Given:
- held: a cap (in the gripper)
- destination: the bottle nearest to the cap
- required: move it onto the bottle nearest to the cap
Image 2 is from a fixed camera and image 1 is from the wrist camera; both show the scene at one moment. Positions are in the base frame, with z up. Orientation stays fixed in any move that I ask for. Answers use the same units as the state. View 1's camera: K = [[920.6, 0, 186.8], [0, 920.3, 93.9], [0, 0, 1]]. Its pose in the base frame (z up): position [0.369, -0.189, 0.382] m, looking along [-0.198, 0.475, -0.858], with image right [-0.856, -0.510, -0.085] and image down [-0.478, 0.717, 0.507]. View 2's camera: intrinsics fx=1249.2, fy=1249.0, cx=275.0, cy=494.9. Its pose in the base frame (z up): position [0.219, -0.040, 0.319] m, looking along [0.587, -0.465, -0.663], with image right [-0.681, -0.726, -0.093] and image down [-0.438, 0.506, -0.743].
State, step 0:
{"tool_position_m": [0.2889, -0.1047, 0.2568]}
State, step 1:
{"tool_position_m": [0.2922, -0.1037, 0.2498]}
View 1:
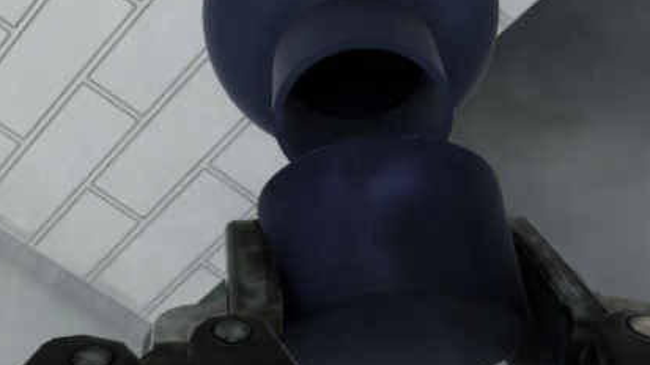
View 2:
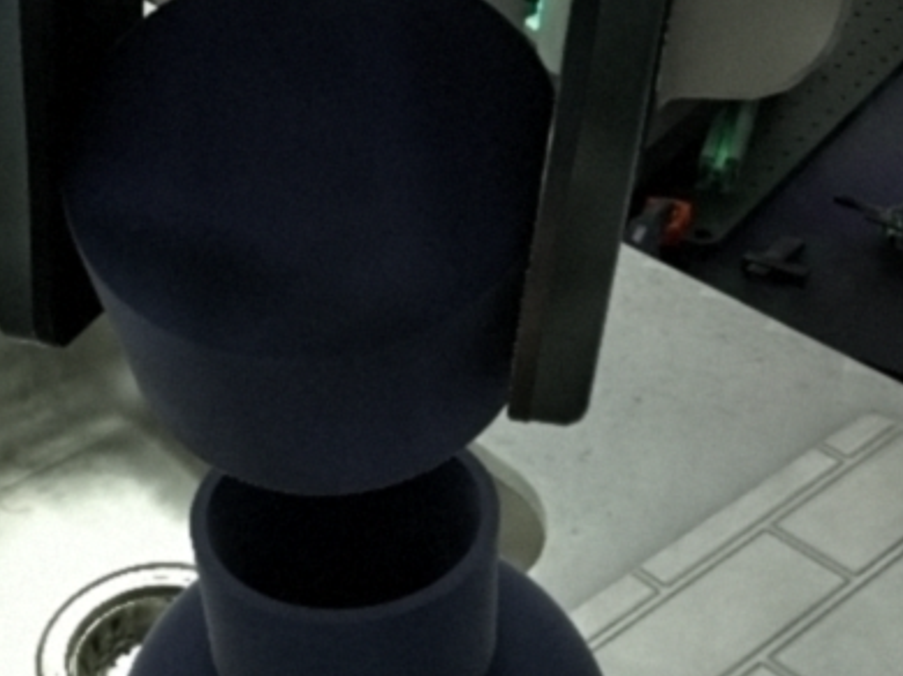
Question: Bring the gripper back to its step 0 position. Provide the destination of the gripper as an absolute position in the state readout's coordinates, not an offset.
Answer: [0.2889, -0.1047, 0.2568]
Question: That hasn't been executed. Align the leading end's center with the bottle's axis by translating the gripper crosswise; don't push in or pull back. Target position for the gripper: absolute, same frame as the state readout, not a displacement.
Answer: [0.2922, -0.1034, 0.2498]
